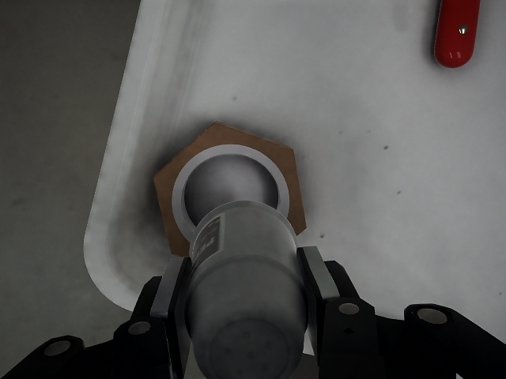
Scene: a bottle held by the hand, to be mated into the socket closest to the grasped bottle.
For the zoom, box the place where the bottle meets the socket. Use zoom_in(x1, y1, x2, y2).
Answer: zoom_in(90, 89, 380, 379)
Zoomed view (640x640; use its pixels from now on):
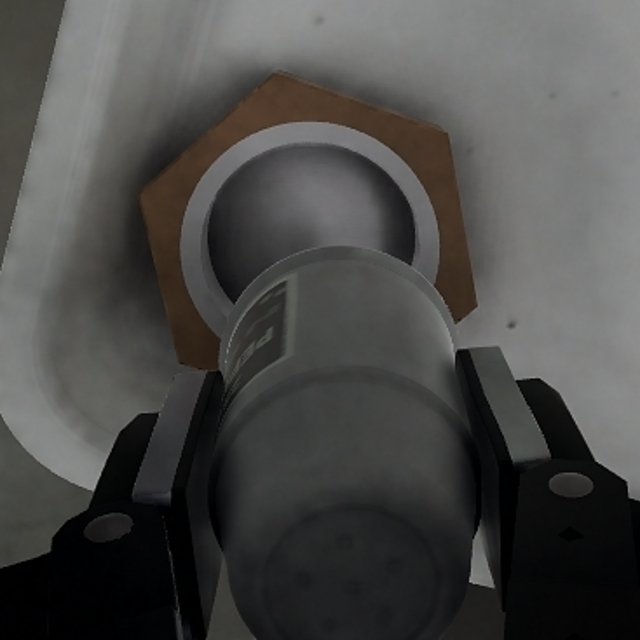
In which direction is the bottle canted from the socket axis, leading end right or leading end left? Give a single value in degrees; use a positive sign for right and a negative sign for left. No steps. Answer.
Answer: -1
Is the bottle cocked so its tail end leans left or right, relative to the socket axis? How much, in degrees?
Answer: right, 1°
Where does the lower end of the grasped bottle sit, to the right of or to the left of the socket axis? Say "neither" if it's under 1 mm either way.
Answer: right
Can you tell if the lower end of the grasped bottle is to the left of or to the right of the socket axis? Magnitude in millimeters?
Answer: right, 6.8 mm
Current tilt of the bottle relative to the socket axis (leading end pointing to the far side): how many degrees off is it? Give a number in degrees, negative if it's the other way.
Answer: 0
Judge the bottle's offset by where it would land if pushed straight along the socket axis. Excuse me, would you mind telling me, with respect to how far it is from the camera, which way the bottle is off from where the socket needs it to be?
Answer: Too far from the camera
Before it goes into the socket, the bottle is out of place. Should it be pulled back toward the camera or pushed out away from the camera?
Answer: Pulled back
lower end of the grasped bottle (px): (340, 360)
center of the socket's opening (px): (310, 251)
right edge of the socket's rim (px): (419, 255)
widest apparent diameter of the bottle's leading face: 239 px
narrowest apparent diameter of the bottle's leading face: 225 px
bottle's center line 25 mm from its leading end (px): (342, 414)
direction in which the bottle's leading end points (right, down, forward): [-0.03, -0.21, 0.98]
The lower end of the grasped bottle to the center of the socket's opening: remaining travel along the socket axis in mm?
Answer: Can't tell exactly when looking along the axis: about 8 to 29 mm. A side view would help.
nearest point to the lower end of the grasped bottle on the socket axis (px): (307, 281)
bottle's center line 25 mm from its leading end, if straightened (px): (341, 412)
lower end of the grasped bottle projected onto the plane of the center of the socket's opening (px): (339, 321)
